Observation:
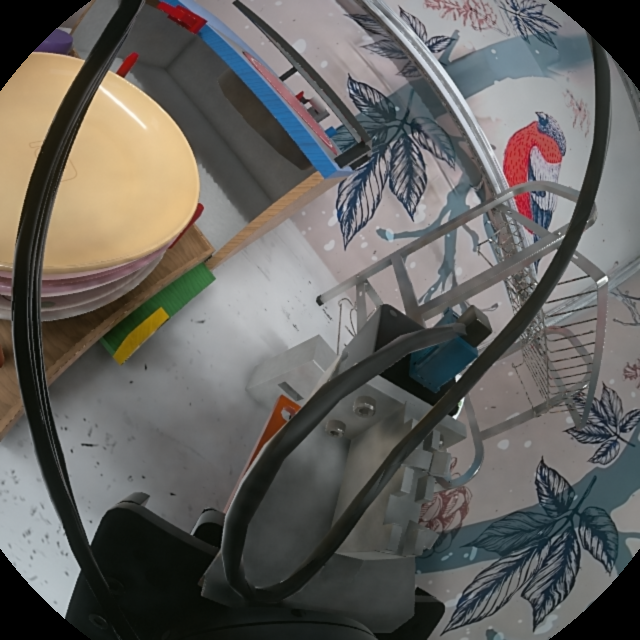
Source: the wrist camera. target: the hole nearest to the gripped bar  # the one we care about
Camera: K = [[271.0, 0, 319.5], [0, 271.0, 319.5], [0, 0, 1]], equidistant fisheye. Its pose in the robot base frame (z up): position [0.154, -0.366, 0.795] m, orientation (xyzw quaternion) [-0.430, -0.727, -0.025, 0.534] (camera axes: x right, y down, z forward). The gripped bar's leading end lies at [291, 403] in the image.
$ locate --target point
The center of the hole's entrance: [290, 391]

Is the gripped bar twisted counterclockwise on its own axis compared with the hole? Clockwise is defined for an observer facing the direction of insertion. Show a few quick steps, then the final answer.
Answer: Across its leading end, its midline runs from [279, 395] to [303, 411]
Matched to the hole, that would run from [282, 394] to [300, 412]
So it's rolled about 18° counterclockwise
=> yes
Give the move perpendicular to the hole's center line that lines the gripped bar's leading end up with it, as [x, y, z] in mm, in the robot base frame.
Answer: [-0.4, -2.8, -1.7]
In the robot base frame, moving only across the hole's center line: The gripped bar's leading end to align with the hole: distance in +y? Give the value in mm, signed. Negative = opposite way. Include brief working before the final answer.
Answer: Move right ≈ -3.3 mm, along [0.09, 0.76, 0.65]
Move away from the camera ≈ -0.5 mm, along [0.08, 0.64, -0.76]
y: -3.3 × 0.76 + -0.5 × 0.64 = -2.8 mm
=> -2.8
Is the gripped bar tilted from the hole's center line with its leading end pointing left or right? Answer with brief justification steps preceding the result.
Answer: Leading end at [291, 403]
20 mm back along its center line: [283, 422]
If it were straight, that would be at [286, 423]
The difference has a component of 3.0 px left
At about 1.29 px/mm, that's 3.0 / 1.29 = 2.3 mm
Its back end leans asin(2.3 / 20) = 7° that way, so its leading end points right
=> right
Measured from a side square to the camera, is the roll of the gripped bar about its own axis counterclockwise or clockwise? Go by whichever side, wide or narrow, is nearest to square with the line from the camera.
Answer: clockwise
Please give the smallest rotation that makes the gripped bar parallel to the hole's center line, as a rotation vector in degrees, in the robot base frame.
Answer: [0, -3, 6]
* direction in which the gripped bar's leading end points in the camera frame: [0.24, -0.51, 0.83]
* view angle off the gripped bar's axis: 53 degrees
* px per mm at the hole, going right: 1.2
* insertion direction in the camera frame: [0.13, -0.57, 0.81]
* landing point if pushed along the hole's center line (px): [294, 393]
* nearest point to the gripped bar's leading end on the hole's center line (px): [287, 402]
